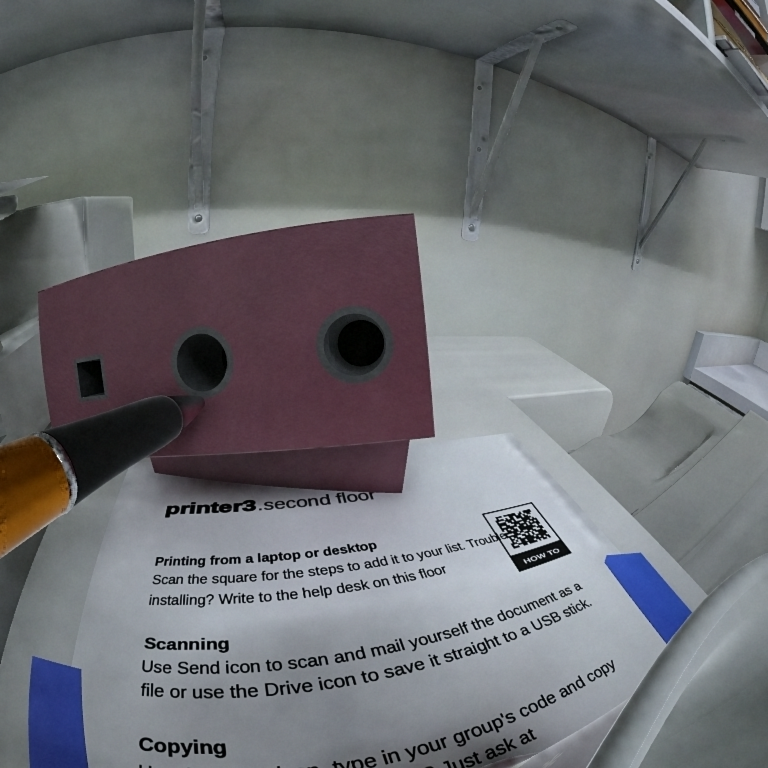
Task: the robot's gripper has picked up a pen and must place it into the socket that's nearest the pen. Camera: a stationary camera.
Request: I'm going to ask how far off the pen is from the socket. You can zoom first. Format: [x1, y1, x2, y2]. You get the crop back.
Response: [20, 300, 250, 530]
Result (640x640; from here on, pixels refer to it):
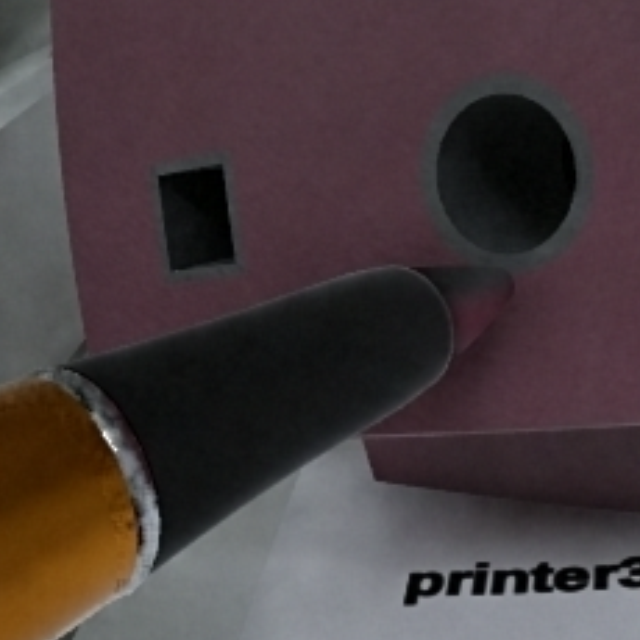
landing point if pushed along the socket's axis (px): (501, 284)
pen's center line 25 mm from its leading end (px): (358, 348)
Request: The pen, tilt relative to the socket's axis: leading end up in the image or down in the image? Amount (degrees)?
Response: 1.4° up
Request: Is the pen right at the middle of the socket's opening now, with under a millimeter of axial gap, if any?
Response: yes
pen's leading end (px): (498, 285)
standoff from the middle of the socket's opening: 1 mm
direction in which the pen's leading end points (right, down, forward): [-0.02, -0.14, 0.99]
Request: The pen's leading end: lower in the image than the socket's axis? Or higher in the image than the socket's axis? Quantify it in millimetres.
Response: 10 mm lower
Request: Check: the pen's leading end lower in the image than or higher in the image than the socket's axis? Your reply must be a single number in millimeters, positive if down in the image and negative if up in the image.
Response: +10
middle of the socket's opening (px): (503, 174)
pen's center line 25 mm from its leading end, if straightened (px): (355, 340)
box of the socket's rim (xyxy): [436, 93, 575, 254]
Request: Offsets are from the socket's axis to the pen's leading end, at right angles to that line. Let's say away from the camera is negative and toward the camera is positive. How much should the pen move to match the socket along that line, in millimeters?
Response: +3 mm
